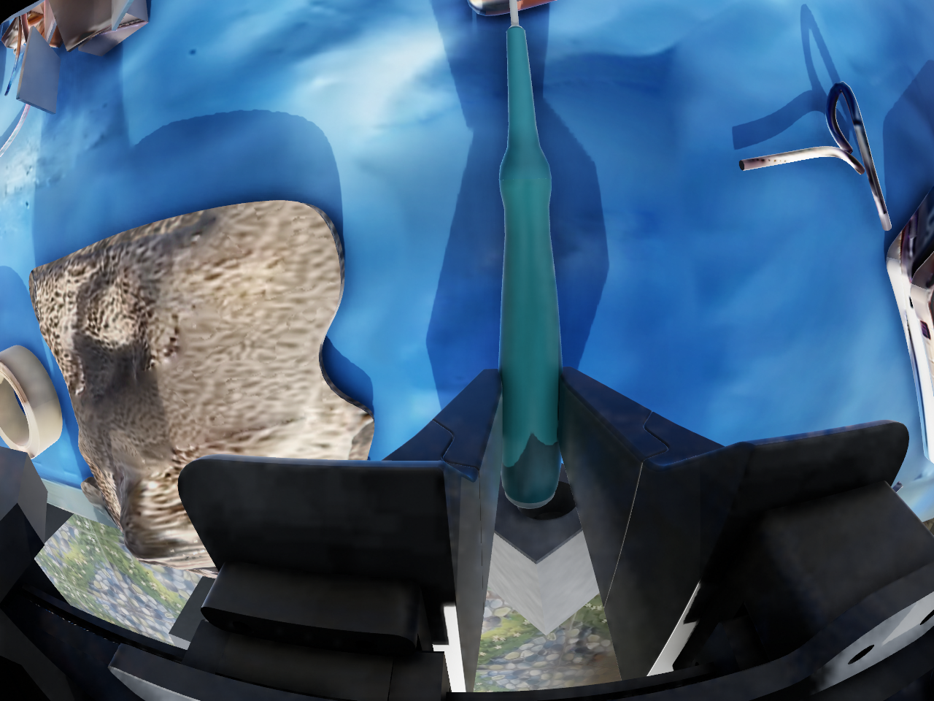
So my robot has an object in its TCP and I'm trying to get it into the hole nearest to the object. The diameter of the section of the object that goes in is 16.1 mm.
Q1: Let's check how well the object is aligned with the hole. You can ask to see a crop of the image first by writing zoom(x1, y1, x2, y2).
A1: zoom(340, 260, 670, 590)
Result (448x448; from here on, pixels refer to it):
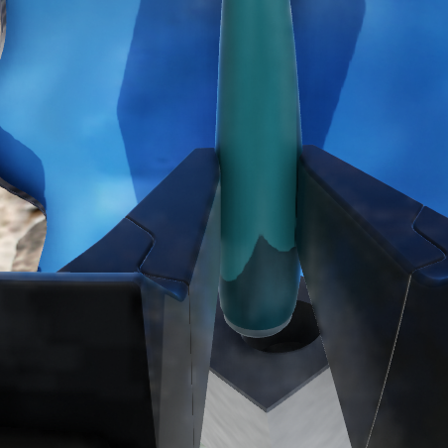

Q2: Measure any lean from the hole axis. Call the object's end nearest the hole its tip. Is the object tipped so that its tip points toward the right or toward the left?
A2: Its tip points toward the left.

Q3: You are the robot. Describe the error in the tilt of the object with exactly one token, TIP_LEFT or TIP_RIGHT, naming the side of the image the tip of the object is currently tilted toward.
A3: TIP_LEFT

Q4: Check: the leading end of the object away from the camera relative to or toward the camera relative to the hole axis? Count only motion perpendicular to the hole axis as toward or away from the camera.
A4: Toward

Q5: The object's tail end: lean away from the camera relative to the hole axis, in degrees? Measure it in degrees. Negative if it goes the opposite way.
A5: -0.8

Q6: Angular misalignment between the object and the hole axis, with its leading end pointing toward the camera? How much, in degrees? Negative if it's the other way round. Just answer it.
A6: -0.8

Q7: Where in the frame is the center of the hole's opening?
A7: [282, 324]

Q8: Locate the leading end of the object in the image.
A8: [257, 321]

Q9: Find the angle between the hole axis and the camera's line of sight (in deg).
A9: 50.9°

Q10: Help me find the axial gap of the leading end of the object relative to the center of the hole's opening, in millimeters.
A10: 2.9 mm

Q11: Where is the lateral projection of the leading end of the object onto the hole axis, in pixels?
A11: [280, 313]

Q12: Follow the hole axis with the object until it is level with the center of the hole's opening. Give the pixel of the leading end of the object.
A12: [259, 332]
